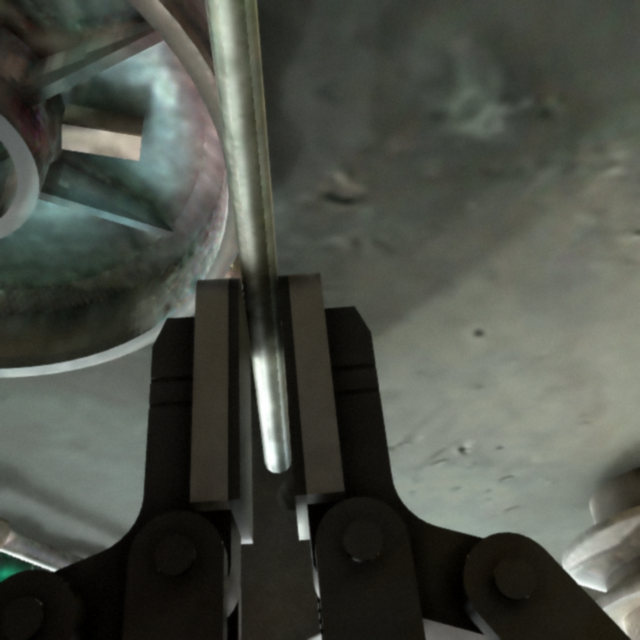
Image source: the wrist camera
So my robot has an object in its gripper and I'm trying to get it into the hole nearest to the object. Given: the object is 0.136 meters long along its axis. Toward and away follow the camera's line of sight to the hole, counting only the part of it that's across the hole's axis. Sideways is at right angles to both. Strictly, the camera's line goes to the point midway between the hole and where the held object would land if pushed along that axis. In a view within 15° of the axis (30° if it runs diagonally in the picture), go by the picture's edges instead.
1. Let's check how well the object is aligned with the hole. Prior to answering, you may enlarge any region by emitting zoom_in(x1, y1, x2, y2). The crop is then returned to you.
zoom_in(180, 360, 360, 540)
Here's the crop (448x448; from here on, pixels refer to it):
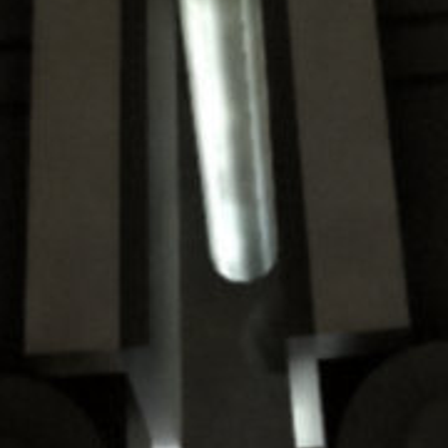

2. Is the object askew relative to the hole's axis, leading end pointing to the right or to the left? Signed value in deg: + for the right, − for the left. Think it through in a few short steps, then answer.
Leading end at [244, 252]
30 mm back along its center line: [223, 56]
If it were straight, that would be at [162, 68]
The difference has a component of 61.0 px to the right
At about 13.27 px/mm, that's 61.0 / 13.27 = 4.6 mm
Its back end leans asin(4.6 / 30) = 9° that way, so its leading end points to the left
Answer: -9

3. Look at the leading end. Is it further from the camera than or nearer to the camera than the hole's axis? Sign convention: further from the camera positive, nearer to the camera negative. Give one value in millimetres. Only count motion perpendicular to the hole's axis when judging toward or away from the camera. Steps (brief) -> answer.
Leading end at [244, 252], hole at [285, 333]
Gap along the axis ≈ 19.8 mm
Pushed straight in, it lands at [286, 348]
Its miss has a component of 14.3 px nearer to the camera
Scale that way ≈ 9.41 px/mm
Offset = 14.3 / 9.41 = 1.5 mm
Answer: -1.5

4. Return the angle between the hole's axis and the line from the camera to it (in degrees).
28

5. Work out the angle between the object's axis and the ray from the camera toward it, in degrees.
29

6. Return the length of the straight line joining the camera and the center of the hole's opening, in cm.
19.0 cm

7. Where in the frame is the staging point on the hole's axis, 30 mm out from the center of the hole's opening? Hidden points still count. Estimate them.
[217, 179]

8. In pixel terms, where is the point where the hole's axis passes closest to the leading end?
[242, 236]

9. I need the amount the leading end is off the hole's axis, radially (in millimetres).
1.6
